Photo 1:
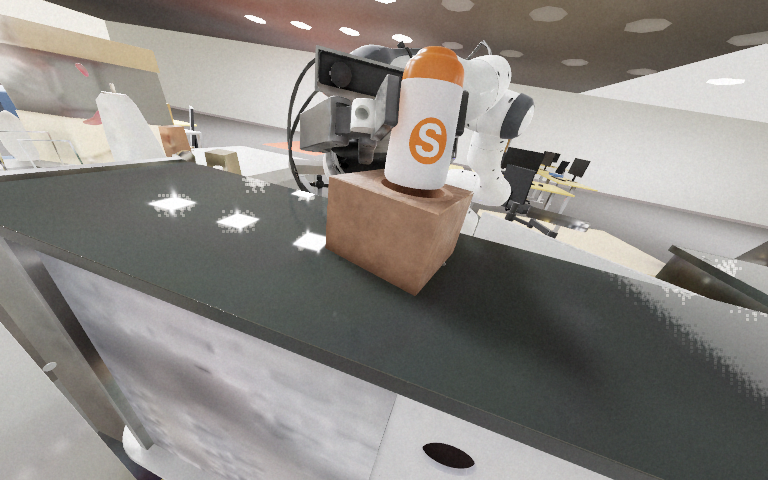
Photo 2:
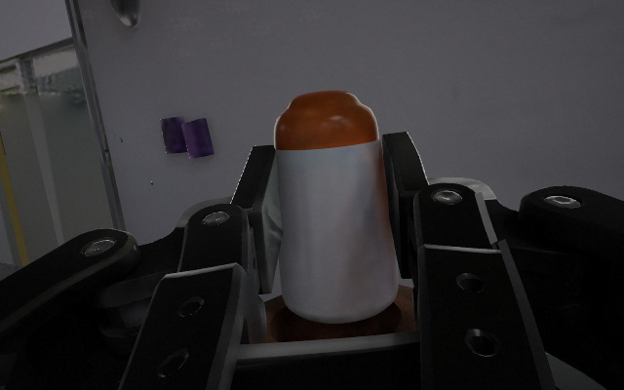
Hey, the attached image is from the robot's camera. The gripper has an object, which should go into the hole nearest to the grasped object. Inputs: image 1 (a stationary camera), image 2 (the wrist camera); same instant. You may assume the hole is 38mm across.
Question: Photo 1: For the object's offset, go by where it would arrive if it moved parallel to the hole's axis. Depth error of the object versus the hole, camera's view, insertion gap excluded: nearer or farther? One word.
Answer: nearer
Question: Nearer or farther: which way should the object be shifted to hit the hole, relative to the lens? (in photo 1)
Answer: Farther
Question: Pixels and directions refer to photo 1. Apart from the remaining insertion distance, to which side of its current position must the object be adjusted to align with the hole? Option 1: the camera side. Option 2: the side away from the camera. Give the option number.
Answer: 2
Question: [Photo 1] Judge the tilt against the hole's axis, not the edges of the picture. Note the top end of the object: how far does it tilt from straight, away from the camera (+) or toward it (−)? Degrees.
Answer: 2°
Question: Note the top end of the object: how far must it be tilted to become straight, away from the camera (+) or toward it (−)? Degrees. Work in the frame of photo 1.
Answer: -2°
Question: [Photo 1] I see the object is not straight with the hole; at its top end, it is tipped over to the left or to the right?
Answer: It is tipped to the left.
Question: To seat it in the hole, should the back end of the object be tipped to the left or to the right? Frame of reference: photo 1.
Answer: right
